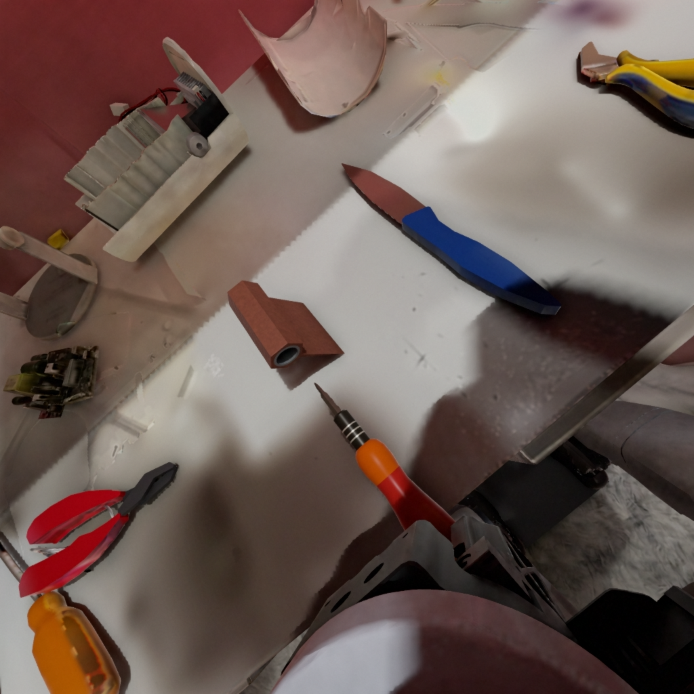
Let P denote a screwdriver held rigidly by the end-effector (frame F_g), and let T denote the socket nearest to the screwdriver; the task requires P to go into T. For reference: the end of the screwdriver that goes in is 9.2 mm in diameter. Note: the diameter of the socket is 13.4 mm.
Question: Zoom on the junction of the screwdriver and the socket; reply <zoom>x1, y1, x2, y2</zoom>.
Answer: <zoom>250, 330, 370, 450</zoom>
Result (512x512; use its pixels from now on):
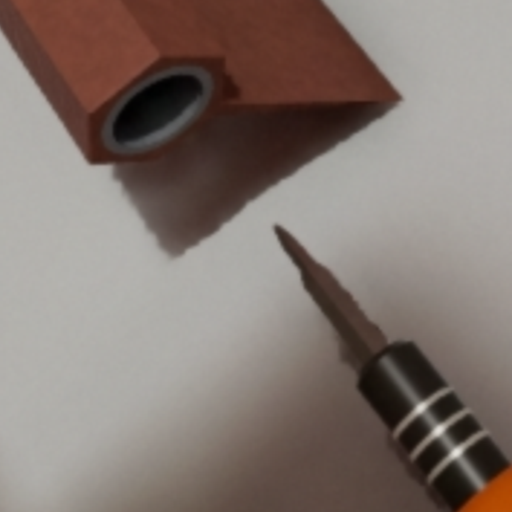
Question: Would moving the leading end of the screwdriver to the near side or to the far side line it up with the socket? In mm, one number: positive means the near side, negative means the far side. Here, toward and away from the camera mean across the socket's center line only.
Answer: 5.0
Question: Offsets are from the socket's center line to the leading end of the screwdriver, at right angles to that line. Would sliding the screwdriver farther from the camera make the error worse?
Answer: Yes
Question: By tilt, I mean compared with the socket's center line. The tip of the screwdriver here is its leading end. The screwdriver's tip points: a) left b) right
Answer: a
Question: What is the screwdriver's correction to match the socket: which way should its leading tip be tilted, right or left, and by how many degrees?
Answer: Right, 2 degrees
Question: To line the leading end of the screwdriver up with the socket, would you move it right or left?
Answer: Left
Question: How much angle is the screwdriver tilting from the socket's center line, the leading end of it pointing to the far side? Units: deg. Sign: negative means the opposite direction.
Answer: -5
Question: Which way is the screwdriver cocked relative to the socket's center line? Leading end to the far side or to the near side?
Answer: Near side
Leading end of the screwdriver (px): (275, 225)
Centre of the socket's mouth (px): (158, 111)
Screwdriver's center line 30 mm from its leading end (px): (421, 410)
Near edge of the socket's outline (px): (142, 88)
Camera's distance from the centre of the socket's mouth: 17.7 cm
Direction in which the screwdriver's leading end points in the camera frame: [-0.62, -0.70, 0.35]
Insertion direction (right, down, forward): [-0.58, -0.69, 0.44]
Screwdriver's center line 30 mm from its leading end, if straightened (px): (410, 413)
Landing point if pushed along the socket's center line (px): (192, 111)
